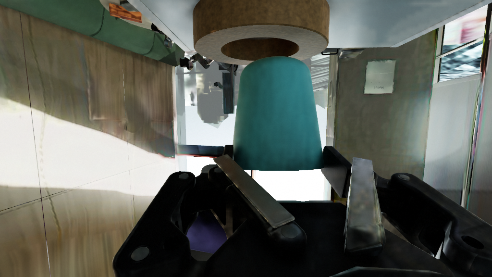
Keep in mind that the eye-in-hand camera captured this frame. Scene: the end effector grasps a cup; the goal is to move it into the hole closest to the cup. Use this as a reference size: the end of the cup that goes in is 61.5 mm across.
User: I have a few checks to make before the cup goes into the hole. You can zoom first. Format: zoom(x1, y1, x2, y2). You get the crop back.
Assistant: zoom(150, 0, 370, 220)
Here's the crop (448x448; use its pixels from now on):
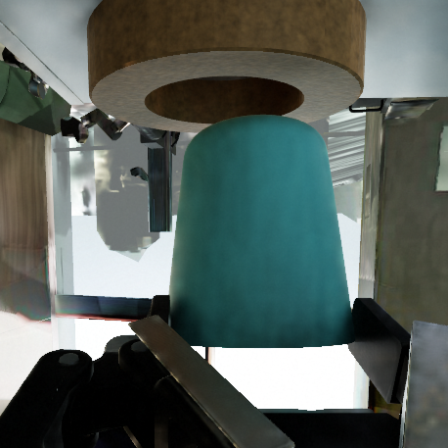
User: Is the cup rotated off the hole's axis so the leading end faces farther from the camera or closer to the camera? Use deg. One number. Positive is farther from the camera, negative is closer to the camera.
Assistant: 9.4
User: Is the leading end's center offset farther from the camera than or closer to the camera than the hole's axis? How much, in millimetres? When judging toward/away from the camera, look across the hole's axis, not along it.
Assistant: 3.9 mm closer
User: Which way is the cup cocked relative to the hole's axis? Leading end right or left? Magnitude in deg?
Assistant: 1.3° left
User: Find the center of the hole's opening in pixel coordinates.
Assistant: [223, 104]
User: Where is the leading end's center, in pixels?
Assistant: [253, 136]
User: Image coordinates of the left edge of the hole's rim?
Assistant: [146, 106]
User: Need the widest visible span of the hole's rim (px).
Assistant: 160
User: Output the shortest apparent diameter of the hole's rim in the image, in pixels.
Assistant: 48
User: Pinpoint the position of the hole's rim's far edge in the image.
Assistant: [225, 123]
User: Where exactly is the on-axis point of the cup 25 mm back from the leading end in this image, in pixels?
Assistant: [254, 195]
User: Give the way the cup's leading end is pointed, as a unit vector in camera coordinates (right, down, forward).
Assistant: [-0.01, -1.00, 0.05]
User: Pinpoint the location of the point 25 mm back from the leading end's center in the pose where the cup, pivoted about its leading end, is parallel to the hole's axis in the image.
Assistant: [252, 197]
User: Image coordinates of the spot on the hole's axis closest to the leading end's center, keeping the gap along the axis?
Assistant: [223, 138]
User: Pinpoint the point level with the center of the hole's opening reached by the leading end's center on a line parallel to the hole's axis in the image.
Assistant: [253, 100]
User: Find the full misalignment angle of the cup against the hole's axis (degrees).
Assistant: 9.5
